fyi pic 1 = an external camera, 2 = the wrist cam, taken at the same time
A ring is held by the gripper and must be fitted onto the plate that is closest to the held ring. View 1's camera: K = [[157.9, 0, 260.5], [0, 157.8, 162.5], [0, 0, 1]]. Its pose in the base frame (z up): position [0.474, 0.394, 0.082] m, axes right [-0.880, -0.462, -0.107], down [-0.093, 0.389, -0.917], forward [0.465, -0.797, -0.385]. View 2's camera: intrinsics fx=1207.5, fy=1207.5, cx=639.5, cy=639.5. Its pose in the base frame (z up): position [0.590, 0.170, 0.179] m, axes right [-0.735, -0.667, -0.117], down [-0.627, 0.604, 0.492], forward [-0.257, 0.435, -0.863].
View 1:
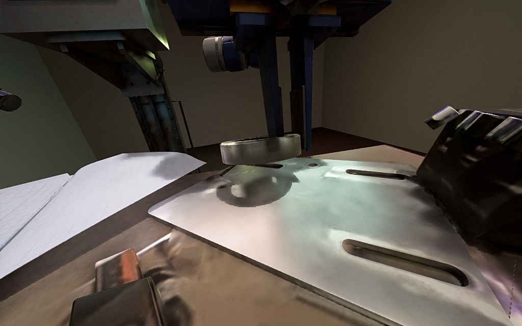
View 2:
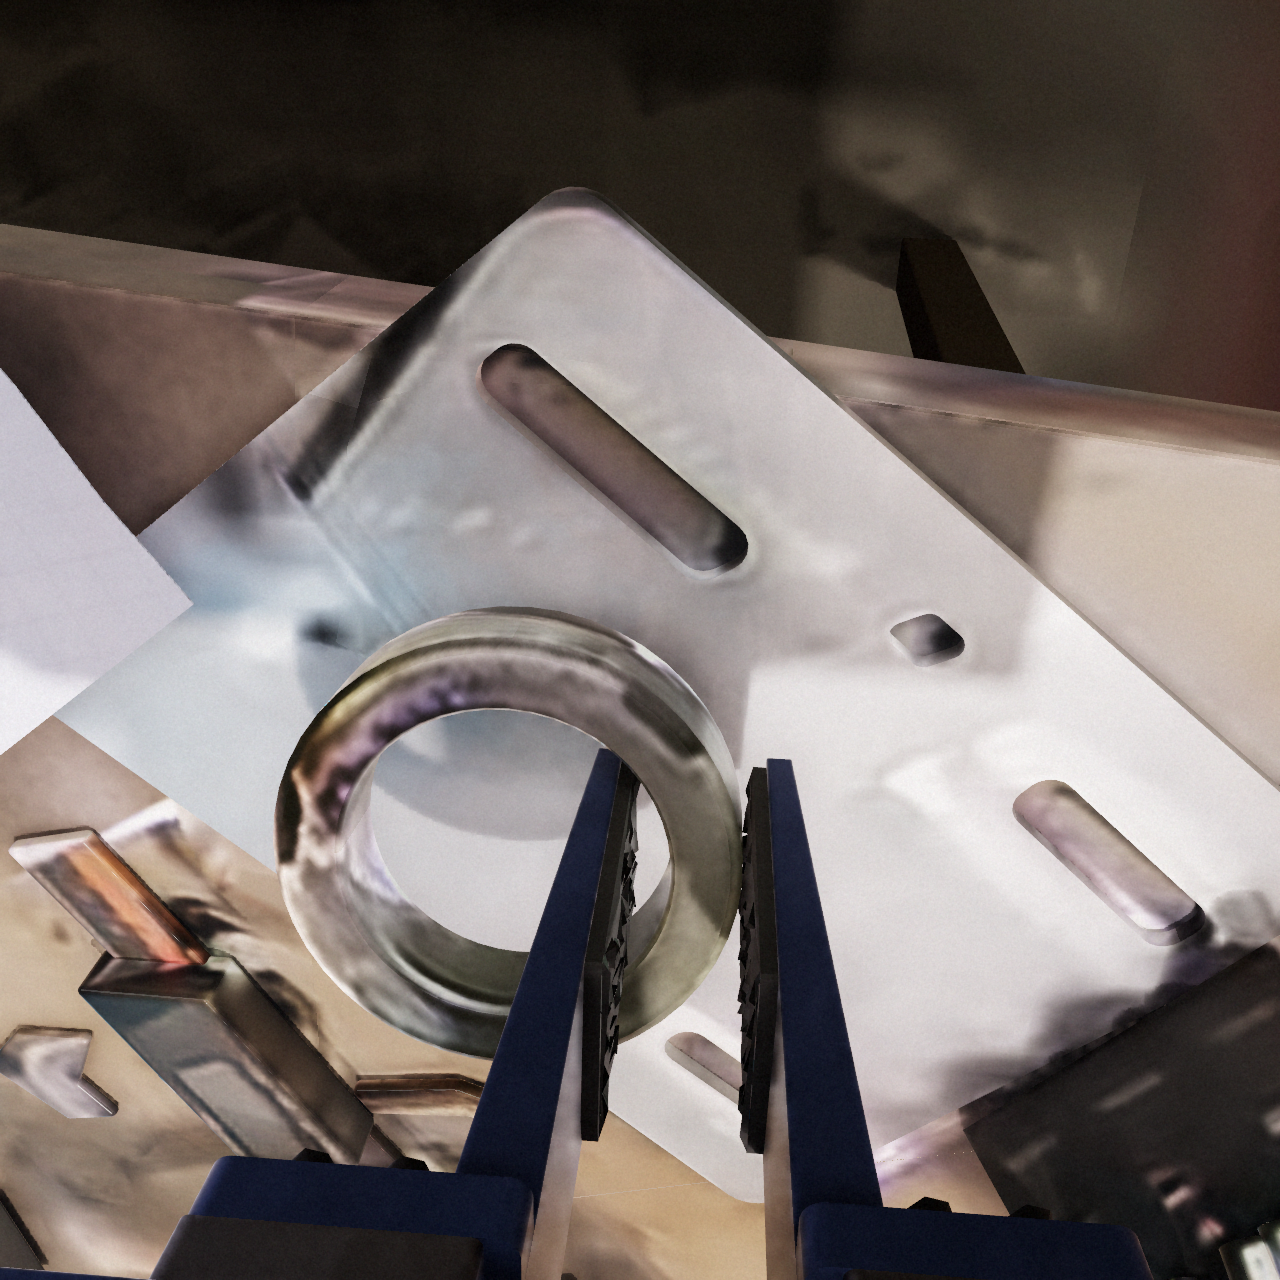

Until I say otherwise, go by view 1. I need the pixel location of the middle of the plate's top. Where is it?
(295, 186)
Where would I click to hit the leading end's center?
(261, 156)
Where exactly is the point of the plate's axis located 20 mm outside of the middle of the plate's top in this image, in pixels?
(294, 166)
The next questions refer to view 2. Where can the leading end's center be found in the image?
(521, 817)
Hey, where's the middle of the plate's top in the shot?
(689, 793)
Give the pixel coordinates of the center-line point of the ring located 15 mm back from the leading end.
(504, 864)
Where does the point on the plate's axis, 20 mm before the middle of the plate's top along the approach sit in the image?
(679, 866)
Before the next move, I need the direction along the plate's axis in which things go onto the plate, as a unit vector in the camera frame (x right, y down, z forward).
[0.12, -0.49, 0.86]
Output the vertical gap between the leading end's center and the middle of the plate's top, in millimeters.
29.3 mm
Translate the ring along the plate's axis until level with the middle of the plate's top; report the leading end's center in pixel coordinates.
(555, 714)
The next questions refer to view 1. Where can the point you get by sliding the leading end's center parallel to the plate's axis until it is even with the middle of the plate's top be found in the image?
(264, 184)
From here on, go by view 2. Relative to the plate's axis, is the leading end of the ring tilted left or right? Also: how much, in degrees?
0°
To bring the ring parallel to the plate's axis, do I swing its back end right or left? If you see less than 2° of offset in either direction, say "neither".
neither
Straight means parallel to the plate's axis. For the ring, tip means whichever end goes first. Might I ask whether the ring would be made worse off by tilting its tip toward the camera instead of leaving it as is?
No
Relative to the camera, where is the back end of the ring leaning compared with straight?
Toward the camera
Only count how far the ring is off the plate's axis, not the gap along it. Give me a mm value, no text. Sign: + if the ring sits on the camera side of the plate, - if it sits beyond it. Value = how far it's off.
10.5
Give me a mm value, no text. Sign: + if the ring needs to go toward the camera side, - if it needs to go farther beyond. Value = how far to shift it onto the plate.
-10.5
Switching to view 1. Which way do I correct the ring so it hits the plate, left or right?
right
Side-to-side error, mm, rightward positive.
-27.5 mm
